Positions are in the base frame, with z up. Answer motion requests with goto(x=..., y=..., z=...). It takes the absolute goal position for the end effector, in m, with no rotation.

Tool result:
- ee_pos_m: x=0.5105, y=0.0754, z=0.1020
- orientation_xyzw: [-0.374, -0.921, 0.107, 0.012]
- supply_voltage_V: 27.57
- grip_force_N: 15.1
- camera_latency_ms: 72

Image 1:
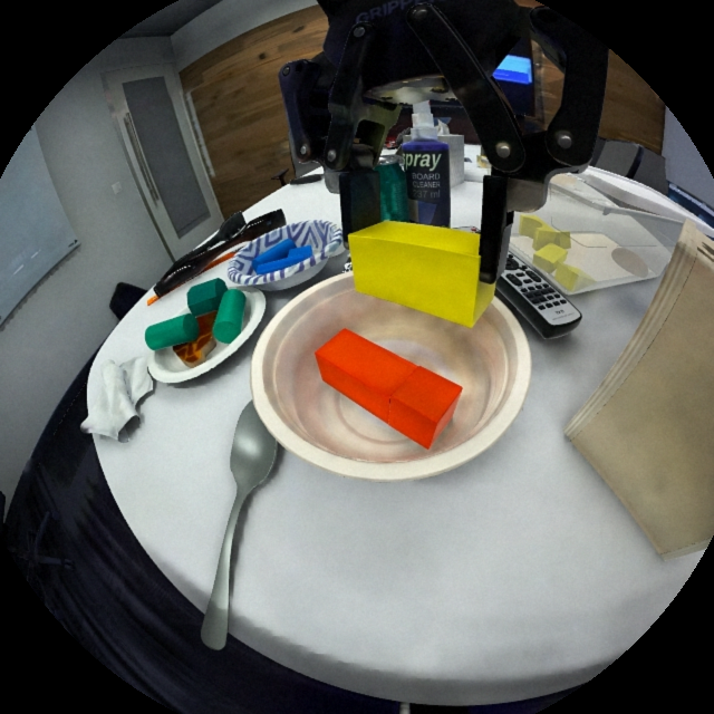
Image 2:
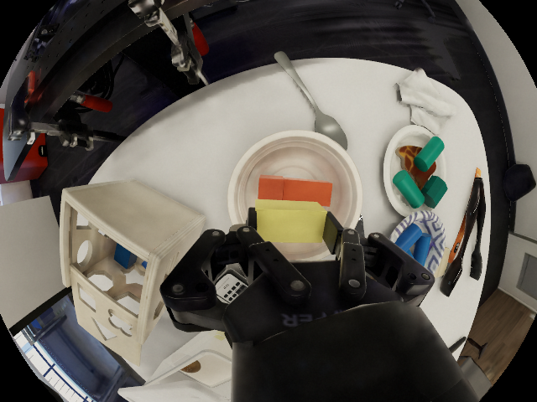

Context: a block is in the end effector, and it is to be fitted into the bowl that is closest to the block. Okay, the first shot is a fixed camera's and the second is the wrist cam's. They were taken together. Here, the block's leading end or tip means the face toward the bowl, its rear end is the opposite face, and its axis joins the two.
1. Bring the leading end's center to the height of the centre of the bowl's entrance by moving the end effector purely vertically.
goto(x=0.5105, y=0.0754, z=0.0751)

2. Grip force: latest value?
15.1 N
